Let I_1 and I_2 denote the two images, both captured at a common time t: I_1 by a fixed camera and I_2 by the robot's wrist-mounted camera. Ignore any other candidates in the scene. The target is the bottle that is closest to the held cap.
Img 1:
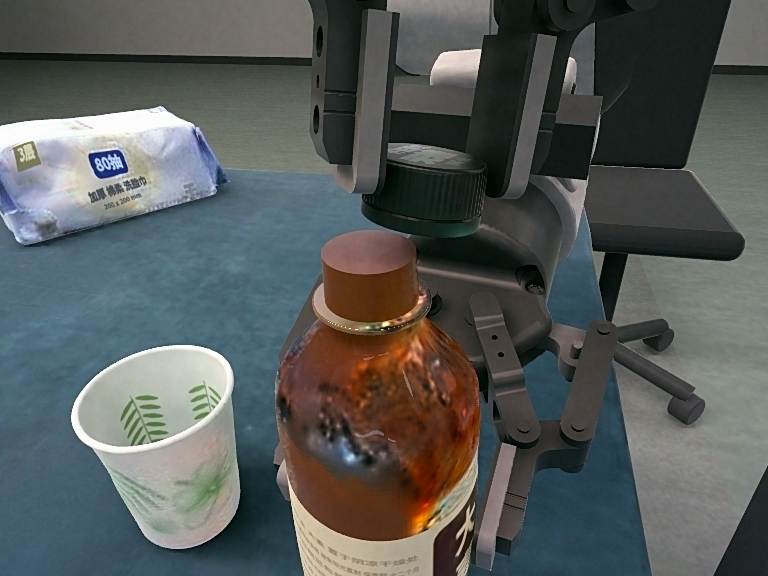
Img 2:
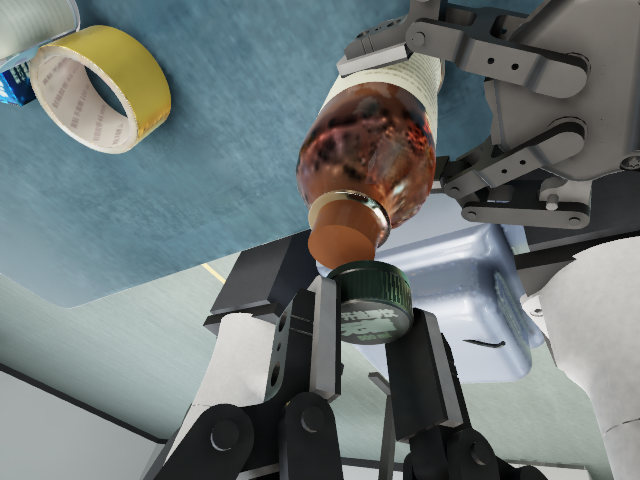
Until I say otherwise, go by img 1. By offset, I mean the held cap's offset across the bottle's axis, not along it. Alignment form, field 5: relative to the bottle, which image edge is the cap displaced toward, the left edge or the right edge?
Right edge

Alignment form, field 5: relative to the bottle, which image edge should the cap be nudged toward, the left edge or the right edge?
Left edge

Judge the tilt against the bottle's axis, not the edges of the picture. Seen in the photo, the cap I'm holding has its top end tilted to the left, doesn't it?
No

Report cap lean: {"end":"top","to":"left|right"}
{"end":"top","to":"right"}

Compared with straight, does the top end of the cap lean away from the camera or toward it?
away

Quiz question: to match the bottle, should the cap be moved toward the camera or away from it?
Toward it

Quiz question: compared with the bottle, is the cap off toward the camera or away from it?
Away from it
